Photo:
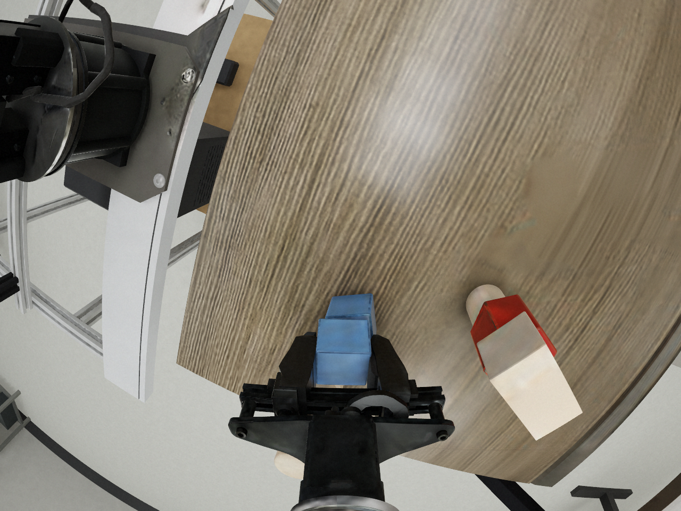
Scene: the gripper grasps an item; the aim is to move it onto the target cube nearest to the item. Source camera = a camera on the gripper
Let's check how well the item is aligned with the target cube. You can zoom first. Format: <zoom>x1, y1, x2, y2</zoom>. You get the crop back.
<zoom>290, 290, 390, 390</zoom>
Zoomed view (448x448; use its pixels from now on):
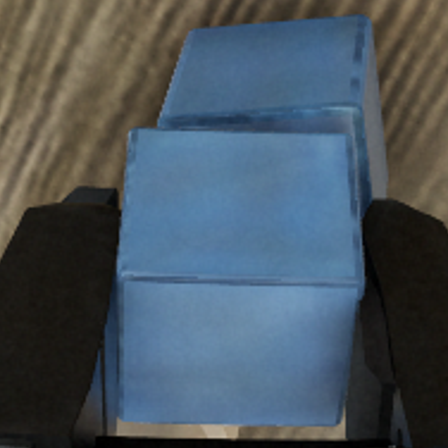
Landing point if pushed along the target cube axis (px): (242, 179)

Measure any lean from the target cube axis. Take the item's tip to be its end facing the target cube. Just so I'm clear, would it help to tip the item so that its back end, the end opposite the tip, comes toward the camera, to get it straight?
Yes

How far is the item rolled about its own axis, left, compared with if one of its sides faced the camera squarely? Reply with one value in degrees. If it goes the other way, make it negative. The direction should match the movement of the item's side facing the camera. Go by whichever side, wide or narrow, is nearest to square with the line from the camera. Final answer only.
-3
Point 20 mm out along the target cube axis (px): (255, 289)

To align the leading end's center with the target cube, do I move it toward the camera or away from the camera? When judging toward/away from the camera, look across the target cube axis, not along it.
Away

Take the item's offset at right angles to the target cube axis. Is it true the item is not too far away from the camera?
Yes
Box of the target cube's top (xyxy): [152, 105, 384, 296]
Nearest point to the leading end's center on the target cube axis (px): (265, 234)
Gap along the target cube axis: 7.1 mm
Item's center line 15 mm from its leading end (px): (235, 288)

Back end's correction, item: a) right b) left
b

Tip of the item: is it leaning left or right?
Left.
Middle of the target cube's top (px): (271, 206)
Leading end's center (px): (236, 207)

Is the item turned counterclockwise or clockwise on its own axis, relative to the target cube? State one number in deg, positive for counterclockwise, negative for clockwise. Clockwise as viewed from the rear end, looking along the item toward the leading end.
-12

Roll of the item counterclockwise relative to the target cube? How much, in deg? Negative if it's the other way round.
-12

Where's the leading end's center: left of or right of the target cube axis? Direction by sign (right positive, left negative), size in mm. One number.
-4.7

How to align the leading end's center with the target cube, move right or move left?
Right
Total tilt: 13°
